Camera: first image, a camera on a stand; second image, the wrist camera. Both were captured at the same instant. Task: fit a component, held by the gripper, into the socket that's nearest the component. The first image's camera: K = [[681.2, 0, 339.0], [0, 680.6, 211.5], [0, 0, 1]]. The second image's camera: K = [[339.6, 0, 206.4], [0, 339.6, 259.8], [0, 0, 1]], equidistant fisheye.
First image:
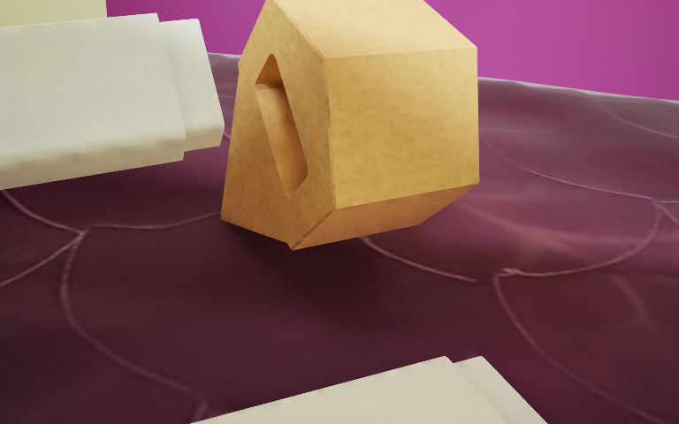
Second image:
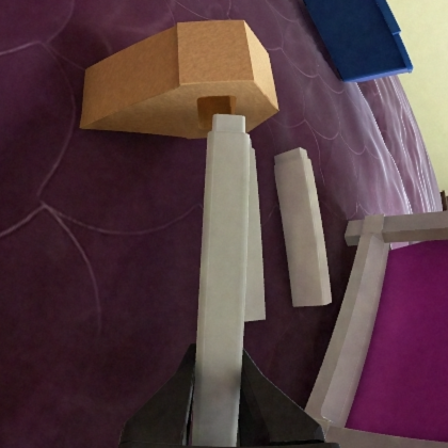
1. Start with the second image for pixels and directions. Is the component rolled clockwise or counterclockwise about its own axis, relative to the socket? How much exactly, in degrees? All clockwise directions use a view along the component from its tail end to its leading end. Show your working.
Across its leading end, its midline runs from (212, 129) to (241, 131)
Matched to the socket, that would run from (212, 129) to (242, 131)
So it's rolled about 1° clockwise
=> clockwise, 1°
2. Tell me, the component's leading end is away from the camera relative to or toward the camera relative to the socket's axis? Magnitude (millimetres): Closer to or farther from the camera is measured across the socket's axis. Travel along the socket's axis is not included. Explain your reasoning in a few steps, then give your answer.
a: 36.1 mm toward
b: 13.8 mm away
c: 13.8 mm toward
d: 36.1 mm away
The second image: leading end at (227, 130), socket at (216, 113)
The first image: leading end at (208, 83), socket at (279, 126)
Let g be the gap along the axis, d the offset away from the second image's camera, and s the offset to the right in the second image
s ≈ 5.3 mm
In the second image it looks 9.7 mm out along the axis: 0.86 g + 0.5 d - 0.01 s = 9.7
In the first image it looks -14.6 mm across the axis (down is positive): 0.88 d - 0.47 s = -14.6
Solving: g = 19.3 mm, d = -13.8 mm
=> c
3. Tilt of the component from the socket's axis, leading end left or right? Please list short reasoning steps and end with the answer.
Leading end at (227, 130)
50 mm back along its center line: (223, 218)
If it were straight, that would be at (235, 218)
The difference has a component of 11.4 px left
At about 1.99 px/mm, that's 11.4 / 1.99 = 5.7 mm
Its tail end leans asin(5.7 / 50) = 7° that way, so its leading end points right
=> right
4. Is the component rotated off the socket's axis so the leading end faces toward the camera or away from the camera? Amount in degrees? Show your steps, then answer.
If it were straight, the component would be seen about 63° from end-on
It's seen about 62° from end-on
Its tail end leans 63 - 62 = 1° toward the camera, so its leading end points away from the camera
=> away, 1°
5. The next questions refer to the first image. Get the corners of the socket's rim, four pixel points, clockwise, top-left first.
(272, 48), (310, 173), (286, 201), (253, 85)
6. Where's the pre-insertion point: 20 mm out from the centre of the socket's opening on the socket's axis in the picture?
(214, 134)
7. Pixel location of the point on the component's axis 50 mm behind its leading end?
(18, 107)
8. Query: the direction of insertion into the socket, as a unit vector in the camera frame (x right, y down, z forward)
[0.89, -0.16, 0.43]
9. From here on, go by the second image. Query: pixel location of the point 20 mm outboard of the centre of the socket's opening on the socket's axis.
(218, 142)
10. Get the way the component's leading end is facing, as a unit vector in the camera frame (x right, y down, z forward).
[0.05, -0.99, 0.11]
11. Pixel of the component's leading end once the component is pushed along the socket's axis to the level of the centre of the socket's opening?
(224, 101)
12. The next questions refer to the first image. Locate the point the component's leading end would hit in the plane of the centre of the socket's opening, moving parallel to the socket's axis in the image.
(271, 77)
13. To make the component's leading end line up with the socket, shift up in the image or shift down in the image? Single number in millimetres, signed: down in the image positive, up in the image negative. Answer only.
14.5
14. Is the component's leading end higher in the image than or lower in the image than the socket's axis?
higher
